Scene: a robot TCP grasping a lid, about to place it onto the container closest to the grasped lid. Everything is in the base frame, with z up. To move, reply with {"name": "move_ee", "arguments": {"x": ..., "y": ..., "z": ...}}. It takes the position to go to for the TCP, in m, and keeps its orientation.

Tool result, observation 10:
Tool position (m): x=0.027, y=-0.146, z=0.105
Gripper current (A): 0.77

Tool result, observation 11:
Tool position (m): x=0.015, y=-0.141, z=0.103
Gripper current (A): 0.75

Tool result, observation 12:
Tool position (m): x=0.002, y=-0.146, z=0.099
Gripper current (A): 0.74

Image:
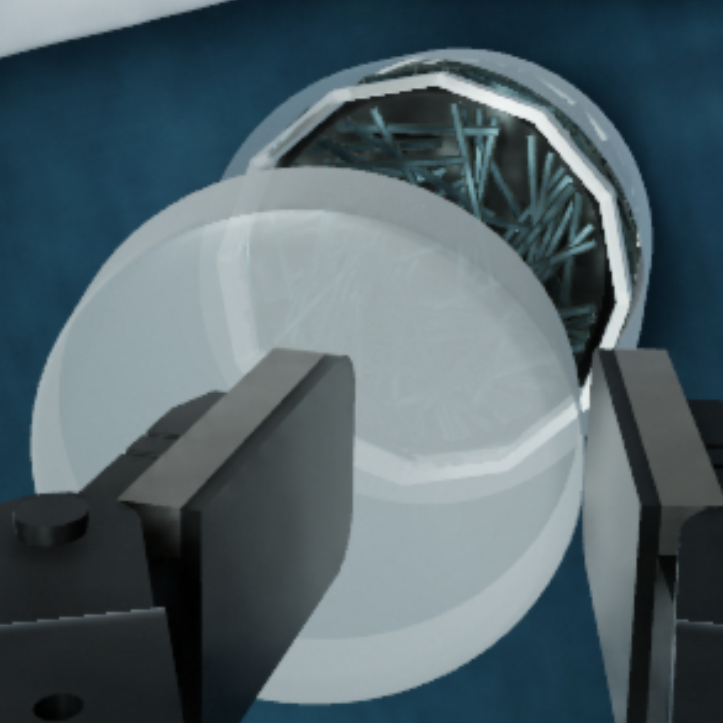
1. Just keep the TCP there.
{"name": "move_ee", "arguments": {"x": 0.002, "y": -0.146, "z": 0.099}}
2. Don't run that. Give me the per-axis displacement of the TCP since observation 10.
x=-0.025, y=0.000, z=-0.006
